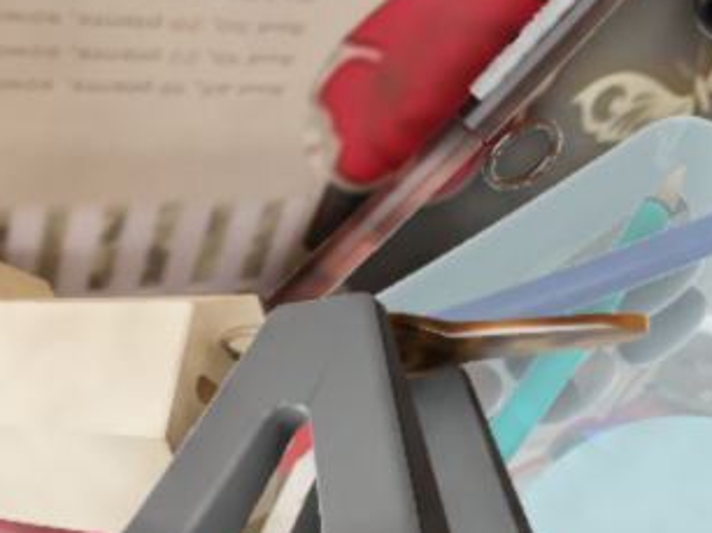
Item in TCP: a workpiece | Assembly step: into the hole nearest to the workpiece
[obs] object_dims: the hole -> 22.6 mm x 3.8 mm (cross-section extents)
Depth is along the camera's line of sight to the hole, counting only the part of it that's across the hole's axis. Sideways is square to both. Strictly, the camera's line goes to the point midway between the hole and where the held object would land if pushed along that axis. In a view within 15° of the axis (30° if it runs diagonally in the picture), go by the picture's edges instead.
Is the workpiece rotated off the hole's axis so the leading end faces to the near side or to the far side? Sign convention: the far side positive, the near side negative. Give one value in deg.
0
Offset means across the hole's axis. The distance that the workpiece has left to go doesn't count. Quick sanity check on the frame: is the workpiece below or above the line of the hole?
Above
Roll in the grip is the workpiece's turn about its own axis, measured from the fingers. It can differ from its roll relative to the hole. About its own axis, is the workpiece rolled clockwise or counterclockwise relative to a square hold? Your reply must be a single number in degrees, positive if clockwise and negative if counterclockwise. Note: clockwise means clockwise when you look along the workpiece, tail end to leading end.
-1
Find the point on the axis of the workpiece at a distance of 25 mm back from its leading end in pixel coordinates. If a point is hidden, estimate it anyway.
(404, 345)
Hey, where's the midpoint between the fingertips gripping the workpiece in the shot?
(372, 337)
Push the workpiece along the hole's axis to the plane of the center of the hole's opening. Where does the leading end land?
(223, 351)
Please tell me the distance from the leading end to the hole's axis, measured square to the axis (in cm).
0.93
